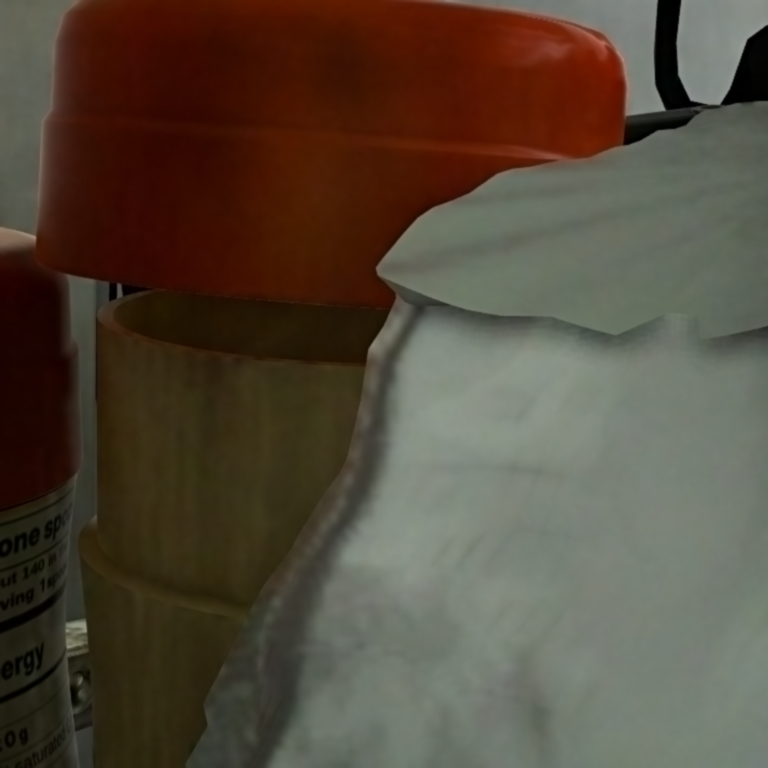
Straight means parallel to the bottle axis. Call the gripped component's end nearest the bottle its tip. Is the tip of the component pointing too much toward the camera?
Yes

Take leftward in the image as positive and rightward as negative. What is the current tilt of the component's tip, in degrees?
2°

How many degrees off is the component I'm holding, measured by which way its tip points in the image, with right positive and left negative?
-2°

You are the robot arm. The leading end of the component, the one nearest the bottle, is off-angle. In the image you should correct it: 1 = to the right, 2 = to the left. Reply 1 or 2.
1

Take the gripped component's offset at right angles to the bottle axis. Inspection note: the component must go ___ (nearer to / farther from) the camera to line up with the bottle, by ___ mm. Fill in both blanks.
Farther from, 4.7 mm

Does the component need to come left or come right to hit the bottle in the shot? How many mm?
Right, 4.4 mm

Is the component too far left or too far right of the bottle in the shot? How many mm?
Left, 4.4 mm
